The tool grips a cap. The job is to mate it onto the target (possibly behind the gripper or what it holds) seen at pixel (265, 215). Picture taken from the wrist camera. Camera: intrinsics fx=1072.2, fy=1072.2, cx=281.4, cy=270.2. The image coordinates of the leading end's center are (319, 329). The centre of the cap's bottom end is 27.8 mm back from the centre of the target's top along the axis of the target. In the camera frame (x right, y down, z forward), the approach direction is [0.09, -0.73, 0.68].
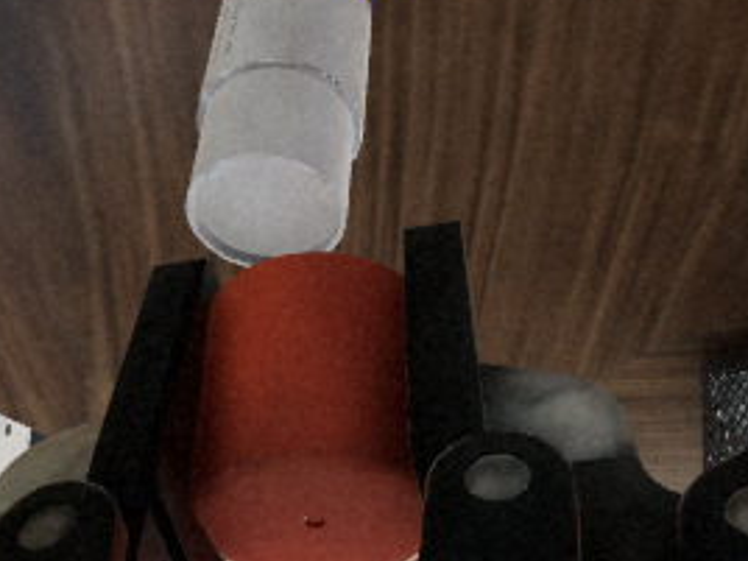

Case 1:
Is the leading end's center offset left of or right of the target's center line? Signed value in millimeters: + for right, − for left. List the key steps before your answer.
Leading end at (319, 329), target at (265, 215)
Gap along the axis ≈ 27.8 mm
Pushed straight on, it lands at (334, 172)
Its miss has a component of 62.8 px right
Scale that way ≈ 7.18 px/mm
Offset = 62.8 / 7.18 = 8.7 mm
Answer: 8.7
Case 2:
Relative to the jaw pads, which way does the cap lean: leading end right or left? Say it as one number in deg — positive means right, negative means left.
1
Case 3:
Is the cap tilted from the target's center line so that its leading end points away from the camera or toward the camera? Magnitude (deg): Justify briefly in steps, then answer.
Leading end at (319, 329)
20 mm back along its center line: (315, 473)
If it were straight, that would be at (306, 474)
The difference has a component of 2.3 px toward the camera
At about 5.11 px/mm, that's 2.3 / 5.11 = 0.5 mm
Its tail end leans asin(0.5 / 20) = 1° that way, so its leading end points away from the camera
Answer: away, 1°
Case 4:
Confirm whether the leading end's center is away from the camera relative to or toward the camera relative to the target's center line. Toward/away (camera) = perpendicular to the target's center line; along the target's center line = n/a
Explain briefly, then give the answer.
Leading end at (319, 329), target at (265, 215)
Gap along the axis ≈ 27.8 mm
Pushed straight on, it lands at (334, 172)
Its miss has a component of 51.0 px toward the camera
Scale that way ≈ 5.23 px/mm
Offset = 51.0 / 5.23 = 9.8 mm
Answer: toward
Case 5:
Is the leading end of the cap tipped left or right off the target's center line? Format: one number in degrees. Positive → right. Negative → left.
-3
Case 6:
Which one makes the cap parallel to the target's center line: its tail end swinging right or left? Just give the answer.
left
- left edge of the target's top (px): (184, 205)
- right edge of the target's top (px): (346, 225)
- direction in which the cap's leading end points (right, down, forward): [0.04, -0.72, 0.69]
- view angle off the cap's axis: 49°
